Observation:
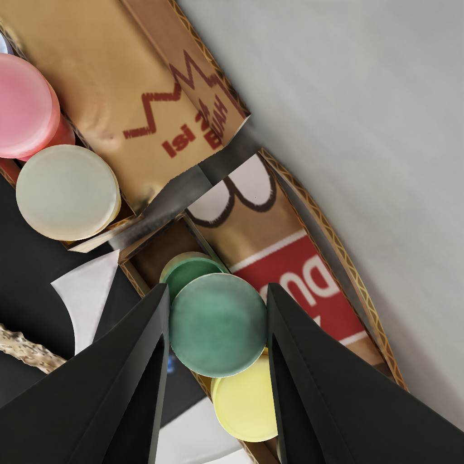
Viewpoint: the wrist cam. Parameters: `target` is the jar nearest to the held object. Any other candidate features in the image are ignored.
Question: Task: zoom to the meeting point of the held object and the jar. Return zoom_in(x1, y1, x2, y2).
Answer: zoom_in(90, 190, 290, 390)
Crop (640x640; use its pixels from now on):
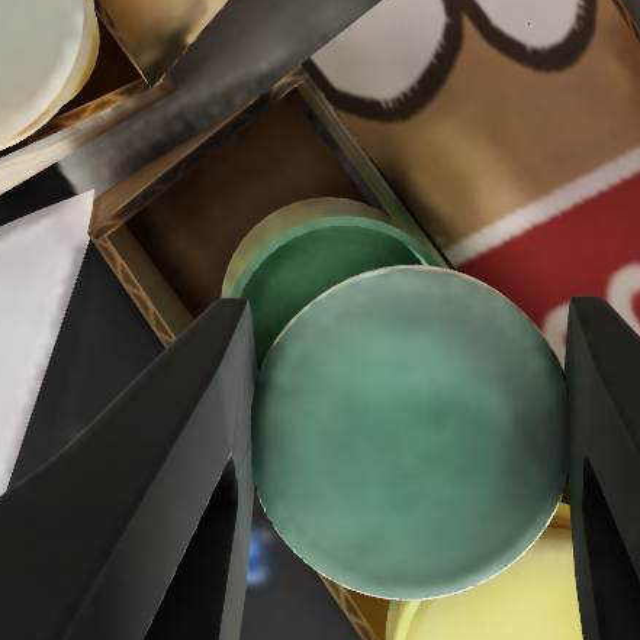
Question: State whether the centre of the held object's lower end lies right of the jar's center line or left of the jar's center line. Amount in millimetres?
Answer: right, 6 mm
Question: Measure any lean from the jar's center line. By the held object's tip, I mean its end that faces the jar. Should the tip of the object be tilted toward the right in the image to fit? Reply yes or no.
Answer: no
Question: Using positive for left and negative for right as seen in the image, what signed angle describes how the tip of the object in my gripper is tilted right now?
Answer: -8°
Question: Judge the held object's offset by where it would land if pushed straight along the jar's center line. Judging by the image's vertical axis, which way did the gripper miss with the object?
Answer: Down
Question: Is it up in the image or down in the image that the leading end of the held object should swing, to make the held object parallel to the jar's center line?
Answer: up
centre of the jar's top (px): (343, 335)
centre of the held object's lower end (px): (411, 418)
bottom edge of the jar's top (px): (343, 455)
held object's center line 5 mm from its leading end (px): (411, 426)
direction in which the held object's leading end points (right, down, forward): [-0.03, 0.07, 1.00]
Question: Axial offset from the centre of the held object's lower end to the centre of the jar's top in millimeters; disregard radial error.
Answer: Hard to tell from nearly end-on: roughly 3 to 17 mm. A look from the side would help.
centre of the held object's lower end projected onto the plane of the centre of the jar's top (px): (400, 400)
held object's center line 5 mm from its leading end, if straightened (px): (418, 431)
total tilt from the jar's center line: 9°
